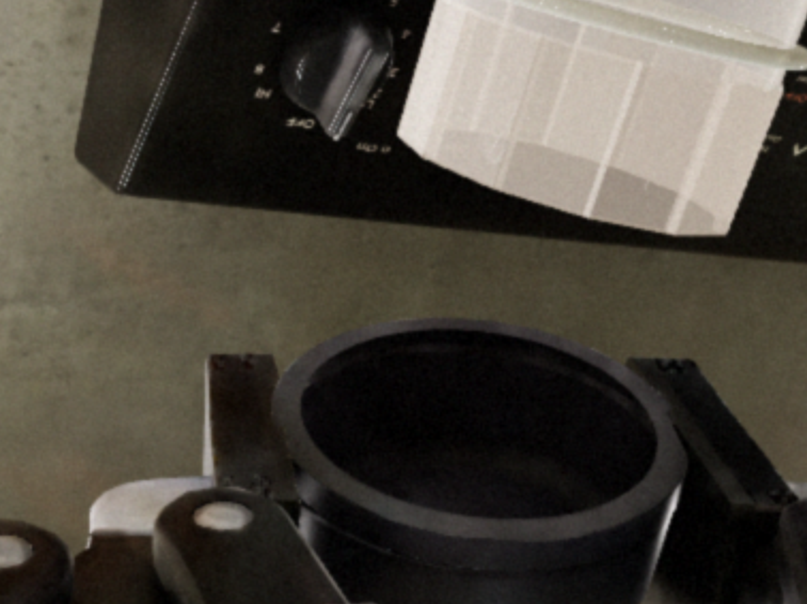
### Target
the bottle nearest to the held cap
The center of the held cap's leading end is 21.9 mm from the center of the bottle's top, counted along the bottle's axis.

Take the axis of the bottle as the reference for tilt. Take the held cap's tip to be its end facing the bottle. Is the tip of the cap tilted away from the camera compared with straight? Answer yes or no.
no

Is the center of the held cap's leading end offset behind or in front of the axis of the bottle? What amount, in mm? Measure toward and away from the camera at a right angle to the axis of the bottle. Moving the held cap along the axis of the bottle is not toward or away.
in front, 17.3 mm

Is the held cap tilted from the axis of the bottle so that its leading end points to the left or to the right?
left

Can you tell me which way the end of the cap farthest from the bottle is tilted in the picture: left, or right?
Right

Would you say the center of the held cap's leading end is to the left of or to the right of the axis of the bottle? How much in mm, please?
left, 0.4 mm

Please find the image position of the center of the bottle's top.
(562, 176)

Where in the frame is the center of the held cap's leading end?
(476, 414)

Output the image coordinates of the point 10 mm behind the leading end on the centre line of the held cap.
(465, 495)

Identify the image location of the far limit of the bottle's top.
(570, 151)

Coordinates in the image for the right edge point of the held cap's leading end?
(690, 454)

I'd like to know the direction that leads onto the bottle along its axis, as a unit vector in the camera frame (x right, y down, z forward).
[0.23, -0.89, -0.40]

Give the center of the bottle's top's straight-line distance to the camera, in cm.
16.5 cm

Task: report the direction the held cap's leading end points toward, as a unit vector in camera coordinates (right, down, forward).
[0.01, -0.82, -0.57]

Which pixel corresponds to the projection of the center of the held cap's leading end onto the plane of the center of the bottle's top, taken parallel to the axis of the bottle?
(548, 205)

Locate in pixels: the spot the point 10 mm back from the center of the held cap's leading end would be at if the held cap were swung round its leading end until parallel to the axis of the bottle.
(447, 501)
